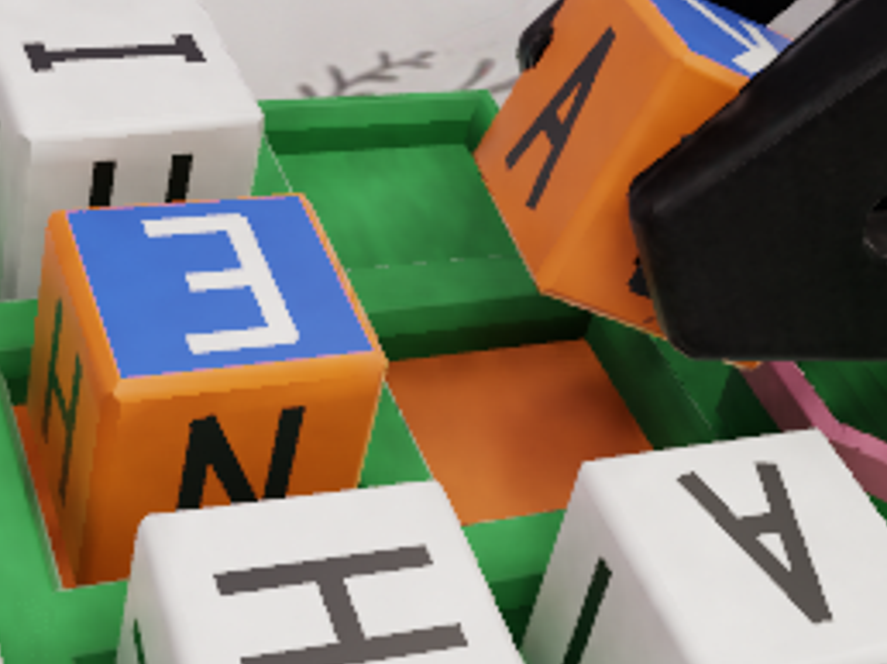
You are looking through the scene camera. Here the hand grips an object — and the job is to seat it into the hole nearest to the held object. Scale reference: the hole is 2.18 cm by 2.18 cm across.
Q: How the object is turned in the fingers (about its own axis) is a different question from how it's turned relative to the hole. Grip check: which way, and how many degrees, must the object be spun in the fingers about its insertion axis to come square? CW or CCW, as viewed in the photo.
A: CCW 6.1°
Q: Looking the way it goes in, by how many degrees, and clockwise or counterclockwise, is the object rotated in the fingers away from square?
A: It's rotated 6.1° clockwise away from square.
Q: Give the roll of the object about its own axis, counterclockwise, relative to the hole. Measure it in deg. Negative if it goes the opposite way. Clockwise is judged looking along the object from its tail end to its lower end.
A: -11.6
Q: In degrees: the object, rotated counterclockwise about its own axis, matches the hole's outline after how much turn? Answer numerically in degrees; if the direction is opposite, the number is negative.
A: 11.6
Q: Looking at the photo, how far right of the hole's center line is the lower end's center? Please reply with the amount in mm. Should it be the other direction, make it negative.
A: 2
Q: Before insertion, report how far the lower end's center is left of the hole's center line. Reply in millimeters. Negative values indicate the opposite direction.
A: -2
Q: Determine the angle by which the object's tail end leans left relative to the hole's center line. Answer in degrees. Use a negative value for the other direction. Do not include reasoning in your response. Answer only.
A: -14.1
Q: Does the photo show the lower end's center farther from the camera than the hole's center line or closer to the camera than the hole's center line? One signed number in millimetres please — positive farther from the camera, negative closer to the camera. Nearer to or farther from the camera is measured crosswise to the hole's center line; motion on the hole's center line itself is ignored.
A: -3
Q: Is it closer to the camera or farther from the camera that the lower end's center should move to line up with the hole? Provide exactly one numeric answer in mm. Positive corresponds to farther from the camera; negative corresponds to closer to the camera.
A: 3
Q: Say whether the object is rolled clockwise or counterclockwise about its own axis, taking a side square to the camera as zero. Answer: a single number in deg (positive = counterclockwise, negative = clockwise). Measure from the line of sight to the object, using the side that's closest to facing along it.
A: 31.5
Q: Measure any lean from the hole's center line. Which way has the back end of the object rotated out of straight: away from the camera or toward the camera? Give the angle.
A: Away from the camera, 16.8°
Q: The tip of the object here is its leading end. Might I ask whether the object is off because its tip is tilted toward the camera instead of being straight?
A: Yes
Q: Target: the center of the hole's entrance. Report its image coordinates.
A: [536, 395]
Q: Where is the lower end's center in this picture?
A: [606, 266]
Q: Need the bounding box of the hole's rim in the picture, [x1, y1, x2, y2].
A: [355, 288, 726, 522]
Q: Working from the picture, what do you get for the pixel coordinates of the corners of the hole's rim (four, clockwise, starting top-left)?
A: [355, 314], [603, 288], [726, 479], [457, 522]
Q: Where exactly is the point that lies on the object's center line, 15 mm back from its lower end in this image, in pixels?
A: [710, 102]
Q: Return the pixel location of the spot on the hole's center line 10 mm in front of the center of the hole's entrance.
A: [565, 301]
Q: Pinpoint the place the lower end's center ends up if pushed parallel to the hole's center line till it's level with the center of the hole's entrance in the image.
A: [556, 426]
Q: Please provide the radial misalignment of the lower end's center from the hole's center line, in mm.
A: 4
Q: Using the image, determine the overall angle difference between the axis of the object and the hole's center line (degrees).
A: 21.8
